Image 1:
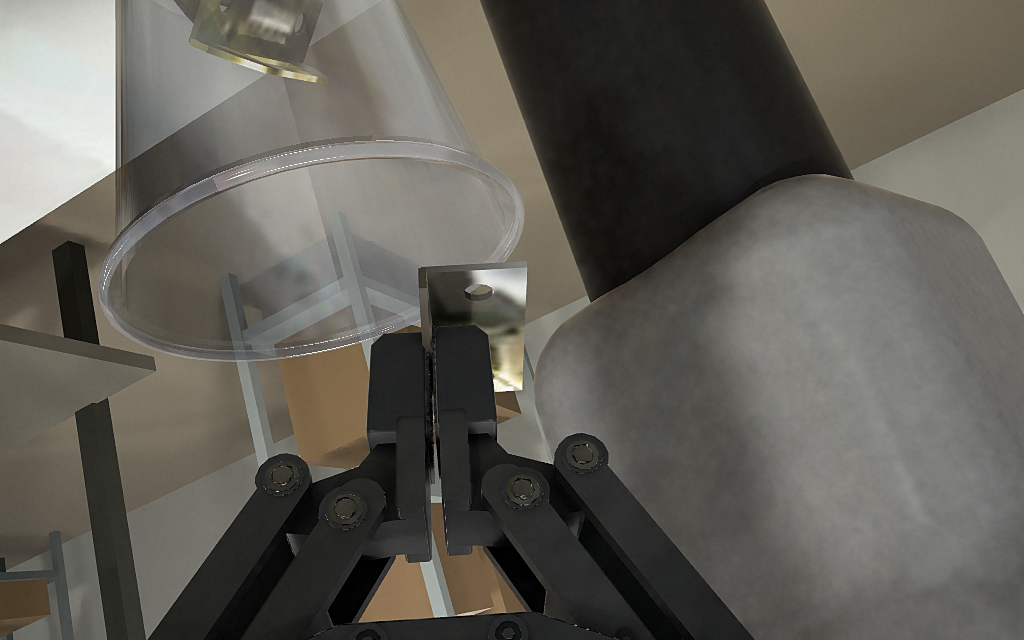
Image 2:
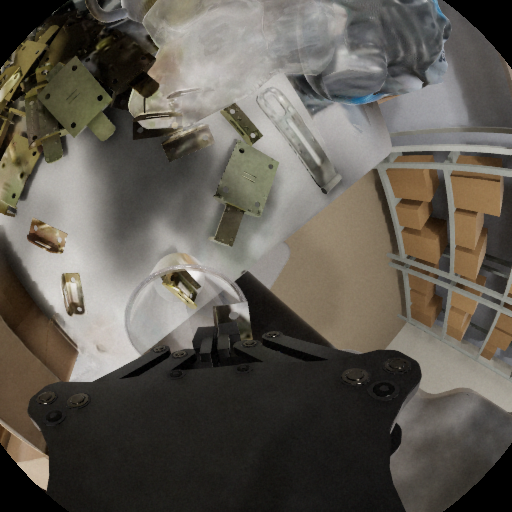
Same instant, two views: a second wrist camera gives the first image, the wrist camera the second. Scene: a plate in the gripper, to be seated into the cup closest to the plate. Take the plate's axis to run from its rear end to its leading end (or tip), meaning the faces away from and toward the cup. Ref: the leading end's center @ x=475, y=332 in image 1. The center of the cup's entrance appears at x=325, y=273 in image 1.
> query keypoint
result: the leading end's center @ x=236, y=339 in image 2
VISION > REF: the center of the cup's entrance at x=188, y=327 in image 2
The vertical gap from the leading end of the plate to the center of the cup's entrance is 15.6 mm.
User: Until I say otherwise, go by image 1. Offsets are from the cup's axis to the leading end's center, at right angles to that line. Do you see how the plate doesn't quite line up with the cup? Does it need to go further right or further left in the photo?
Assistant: It needs to go further left.

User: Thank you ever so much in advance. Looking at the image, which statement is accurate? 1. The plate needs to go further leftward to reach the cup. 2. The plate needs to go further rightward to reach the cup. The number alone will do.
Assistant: 1

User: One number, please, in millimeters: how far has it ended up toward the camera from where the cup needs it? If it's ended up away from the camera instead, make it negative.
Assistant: -5.0 mm

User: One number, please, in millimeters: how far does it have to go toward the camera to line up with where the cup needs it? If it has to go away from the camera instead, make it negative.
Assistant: +5.0 mm

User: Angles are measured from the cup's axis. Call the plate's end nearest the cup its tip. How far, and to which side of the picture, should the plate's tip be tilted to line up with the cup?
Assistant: 13° to the left

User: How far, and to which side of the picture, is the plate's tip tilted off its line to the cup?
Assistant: 13° to the right

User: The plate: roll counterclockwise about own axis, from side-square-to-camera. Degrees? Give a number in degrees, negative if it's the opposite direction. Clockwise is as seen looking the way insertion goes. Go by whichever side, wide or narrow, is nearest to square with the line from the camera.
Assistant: -1

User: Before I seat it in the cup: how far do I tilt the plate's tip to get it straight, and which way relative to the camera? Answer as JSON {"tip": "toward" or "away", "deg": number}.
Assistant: {"tip": "toward", "deg": 11}

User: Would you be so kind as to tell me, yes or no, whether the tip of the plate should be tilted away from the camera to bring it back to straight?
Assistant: No
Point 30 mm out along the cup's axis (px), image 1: x=368, y=440
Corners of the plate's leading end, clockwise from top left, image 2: x=213, y=305, x=247, y=300, x=256, y=367, x=226, y=372
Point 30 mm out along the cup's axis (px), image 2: x=197, y=364
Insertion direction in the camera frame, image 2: [-0.38, -0.26, 0.89]
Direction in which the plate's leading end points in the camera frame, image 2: [-0.15, -0.12, 0.98]
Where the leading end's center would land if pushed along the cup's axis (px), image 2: x=227, y=323
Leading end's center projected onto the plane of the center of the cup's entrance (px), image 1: x=450, y=252
